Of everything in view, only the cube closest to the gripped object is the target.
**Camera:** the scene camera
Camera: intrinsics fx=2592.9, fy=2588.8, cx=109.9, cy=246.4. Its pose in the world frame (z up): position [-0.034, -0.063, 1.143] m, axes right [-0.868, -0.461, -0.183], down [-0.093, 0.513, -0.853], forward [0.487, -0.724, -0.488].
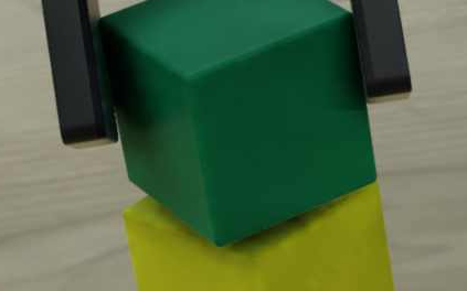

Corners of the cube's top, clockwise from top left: (118, 210), (243, 131), (380, 174), (253, 259)
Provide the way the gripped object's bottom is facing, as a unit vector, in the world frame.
[0.01, 0.00, -1.00]
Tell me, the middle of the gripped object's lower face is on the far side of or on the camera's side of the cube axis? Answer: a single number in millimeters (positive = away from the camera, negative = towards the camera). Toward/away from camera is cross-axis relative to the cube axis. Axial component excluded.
-1.6
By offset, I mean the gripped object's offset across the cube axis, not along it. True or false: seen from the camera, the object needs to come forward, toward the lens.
False
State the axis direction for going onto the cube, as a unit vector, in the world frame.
[0.00, 0.00, -1.00]
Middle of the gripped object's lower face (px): (251, 182)
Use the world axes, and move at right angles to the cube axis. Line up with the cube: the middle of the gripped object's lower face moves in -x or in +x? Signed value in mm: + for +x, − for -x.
1.4
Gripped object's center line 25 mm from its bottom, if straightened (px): (225, 40)
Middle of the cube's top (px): (248, 192)
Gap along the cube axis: 2.6 mm
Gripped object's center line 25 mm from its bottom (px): (226, 39)
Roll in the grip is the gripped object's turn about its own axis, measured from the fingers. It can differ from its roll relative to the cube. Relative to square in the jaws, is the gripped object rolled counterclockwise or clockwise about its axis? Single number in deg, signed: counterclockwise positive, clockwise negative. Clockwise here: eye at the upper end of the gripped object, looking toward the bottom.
28
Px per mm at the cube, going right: 6.4
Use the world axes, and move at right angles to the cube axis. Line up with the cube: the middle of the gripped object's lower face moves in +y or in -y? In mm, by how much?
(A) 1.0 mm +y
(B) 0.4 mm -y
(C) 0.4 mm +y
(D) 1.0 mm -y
D
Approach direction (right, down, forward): [0.18, 0.85, 0.49]
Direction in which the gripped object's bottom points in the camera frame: [0.18, 0.86, 0.49]
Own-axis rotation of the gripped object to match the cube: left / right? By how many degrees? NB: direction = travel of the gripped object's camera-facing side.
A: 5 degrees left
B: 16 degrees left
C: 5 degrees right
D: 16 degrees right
D
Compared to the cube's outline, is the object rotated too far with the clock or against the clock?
with
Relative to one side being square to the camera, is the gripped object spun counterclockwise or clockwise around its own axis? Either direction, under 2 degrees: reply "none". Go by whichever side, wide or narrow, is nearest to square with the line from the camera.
Counterclockwise
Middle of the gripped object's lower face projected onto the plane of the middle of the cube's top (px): (254, 196)
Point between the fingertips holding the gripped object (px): (240, 129)
